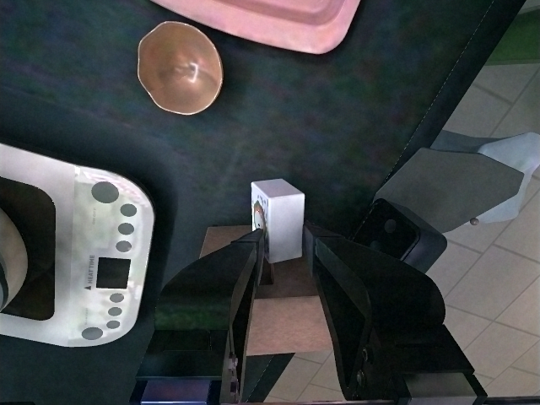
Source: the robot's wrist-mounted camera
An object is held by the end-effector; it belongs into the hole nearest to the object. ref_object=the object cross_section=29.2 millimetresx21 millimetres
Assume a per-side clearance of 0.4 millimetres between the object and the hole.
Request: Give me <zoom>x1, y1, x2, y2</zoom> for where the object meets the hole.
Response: <zoom>160, 130, 340, 310</zoom>
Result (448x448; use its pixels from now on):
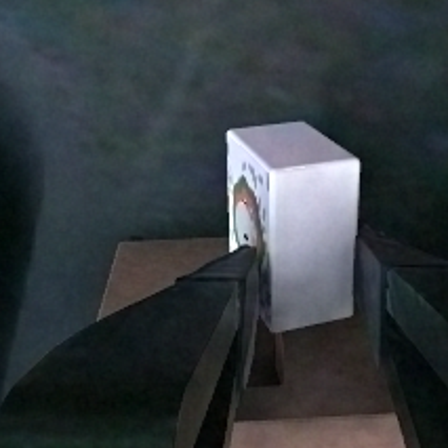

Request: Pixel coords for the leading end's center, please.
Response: [288, 293]

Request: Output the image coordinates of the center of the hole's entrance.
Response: [236, 343]

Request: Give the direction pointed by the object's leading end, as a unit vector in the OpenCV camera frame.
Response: [0.00, 0.93, 0.37]

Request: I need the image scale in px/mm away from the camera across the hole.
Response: 2.7

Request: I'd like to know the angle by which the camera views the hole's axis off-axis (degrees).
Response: 52 deg

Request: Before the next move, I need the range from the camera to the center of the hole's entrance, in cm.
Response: 16.5 cm

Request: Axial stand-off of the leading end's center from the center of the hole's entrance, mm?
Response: 12.1 mm

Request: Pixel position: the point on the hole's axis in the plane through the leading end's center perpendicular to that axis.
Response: [234, 300]

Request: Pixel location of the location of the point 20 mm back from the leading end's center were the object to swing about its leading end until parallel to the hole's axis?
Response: [288, 216]

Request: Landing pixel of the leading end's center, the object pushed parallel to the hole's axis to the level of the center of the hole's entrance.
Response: [288, 336]

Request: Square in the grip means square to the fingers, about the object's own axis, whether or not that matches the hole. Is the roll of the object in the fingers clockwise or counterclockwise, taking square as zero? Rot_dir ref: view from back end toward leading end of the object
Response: Counterclockwise

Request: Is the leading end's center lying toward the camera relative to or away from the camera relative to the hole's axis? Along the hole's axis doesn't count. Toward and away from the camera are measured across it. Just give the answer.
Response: Away

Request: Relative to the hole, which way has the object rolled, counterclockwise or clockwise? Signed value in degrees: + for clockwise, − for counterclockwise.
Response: -17

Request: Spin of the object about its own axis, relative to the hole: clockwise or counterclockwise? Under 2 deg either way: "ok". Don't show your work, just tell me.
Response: Counterclockwise

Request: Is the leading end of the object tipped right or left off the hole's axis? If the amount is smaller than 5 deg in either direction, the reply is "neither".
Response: neither

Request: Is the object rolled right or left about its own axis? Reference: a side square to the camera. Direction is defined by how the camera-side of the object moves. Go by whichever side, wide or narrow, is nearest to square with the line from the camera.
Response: Right

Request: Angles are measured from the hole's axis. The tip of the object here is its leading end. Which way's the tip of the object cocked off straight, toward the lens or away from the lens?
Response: Toward

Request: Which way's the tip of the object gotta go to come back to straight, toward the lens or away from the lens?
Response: Away

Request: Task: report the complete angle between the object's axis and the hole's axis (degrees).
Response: 3 deg
